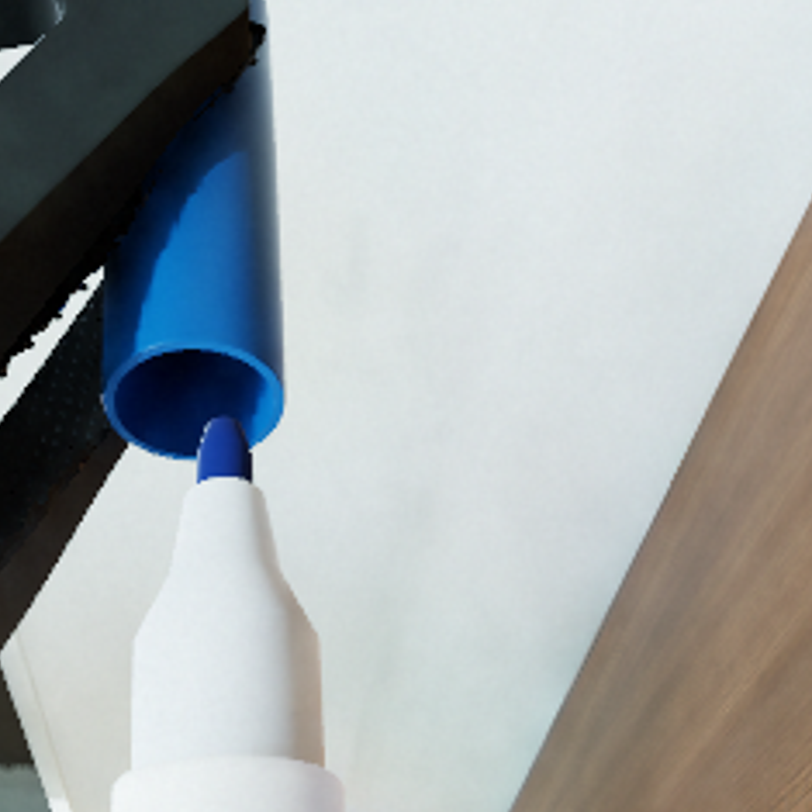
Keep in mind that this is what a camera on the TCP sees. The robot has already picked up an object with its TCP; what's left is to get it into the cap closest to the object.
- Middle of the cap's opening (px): [194, 407]
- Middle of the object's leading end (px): [224, 419]
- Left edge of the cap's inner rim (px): [113, 407]
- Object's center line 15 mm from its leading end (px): [226, 613]
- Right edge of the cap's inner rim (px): [275, 406]
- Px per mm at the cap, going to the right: 11.9
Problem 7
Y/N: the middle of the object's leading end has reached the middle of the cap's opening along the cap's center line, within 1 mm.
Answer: No
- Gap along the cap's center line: 8.0 mm
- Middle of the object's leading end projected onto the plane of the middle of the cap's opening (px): [222, 320]
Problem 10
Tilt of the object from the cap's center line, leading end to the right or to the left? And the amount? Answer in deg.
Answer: 0°
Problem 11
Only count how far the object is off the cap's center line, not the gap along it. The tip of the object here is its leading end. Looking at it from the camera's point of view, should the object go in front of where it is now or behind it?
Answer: behind
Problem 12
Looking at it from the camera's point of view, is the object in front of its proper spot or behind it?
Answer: front
